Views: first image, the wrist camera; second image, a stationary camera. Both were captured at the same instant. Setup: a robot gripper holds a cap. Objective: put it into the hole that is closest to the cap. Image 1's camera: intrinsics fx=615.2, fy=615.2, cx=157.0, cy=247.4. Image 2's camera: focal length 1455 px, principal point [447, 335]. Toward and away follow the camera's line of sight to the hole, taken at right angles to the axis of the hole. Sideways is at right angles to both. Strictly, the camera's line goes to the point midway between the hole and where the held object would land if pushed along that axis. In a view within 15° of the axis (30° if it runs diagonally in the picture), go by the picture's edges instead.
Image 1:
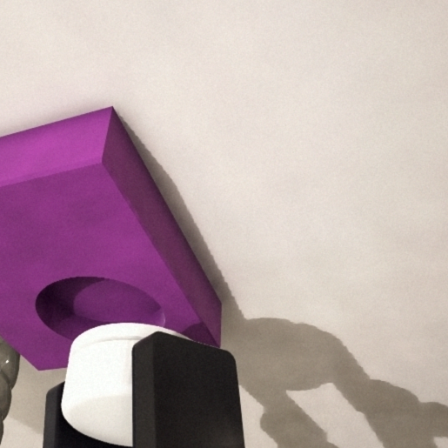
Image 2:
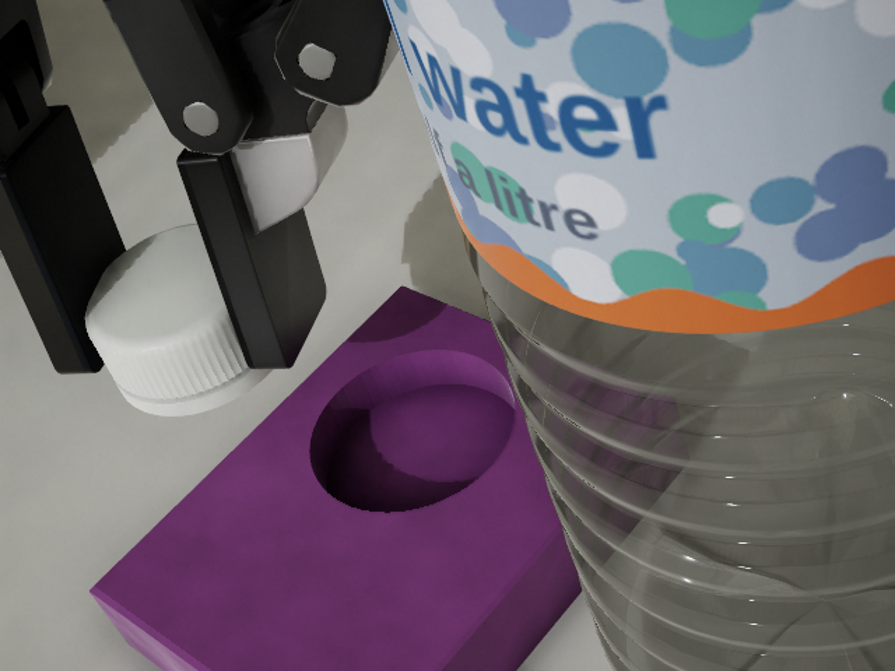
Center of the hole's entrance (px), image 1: [100, 315]
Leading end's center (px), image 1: [139, 358]
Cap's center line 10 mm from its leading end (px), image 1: [134, 400]
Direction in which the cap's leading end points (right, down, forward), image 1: [0.08, -0.78, 0.62]
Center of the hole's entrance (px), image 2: [411, 427]
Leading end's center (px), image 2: [205, 347]
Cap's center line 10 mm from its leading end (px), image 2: [182, 303]
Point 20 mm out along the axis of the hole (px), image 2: [376, 345]
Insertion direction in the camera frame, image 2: [0.26, 0.70, 0.67]
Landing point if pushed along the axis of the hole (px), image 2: [259, 447]
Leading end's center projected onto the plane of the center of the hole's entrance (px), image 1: [149, 268]
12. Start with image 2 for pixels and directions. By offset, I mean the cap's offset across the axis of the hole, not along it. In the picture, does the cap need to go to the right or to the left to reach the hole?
It needs to go to the right.
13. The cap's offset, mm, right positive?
-24.8 mm
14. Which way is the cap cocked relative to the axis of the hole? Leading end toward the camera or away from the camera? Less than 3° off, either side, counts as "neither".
neither
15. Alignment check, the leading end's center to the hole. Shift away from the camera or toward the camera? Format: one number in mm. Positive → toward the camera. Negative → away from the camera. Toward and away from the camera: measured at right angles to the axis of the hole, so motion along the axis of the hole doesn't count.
12.0
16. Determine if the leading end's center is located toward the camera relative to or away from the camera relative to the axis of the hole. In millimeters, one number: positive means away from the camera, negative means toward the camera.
12.0
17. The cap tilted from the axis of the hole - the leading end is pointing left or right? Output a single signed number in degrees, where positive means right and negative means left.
0
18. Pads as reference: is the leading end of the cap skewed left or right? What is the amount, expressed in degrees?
2° right
